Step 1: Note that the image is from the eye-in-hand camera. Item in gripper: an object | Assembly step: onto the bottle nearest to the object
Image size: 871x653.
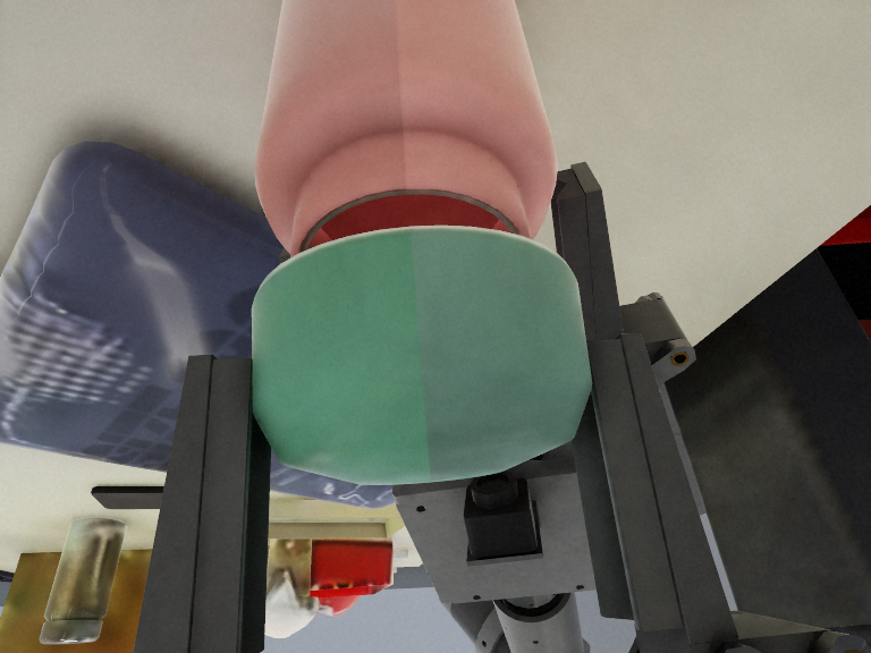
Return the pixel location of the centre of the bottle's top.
(412, 269)
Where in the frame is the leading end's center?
(416, 303)
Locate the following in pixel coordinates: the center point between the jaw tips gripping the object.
(418, 324)
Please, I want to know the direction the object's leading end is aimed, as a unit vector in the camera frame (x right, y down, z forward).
[-0.08, -0.93, 0.35]
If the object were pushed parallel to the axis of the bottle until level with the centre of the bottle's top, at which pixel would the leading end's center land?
(415, 276)
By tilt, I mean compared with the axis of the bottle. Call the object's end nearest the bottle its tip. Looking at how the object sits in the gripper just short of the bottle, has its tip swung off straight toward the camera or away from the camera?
Its tip has swung 11° toward the camera.
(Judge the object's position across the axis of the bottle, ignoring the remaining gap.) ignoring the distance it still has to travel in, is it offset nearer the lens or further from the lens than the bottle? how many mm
further from the lens, 2.9 mm
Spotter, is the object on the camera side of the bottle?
No
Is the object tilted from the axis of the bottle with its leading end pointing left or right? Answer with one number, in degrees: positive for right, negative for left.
-1
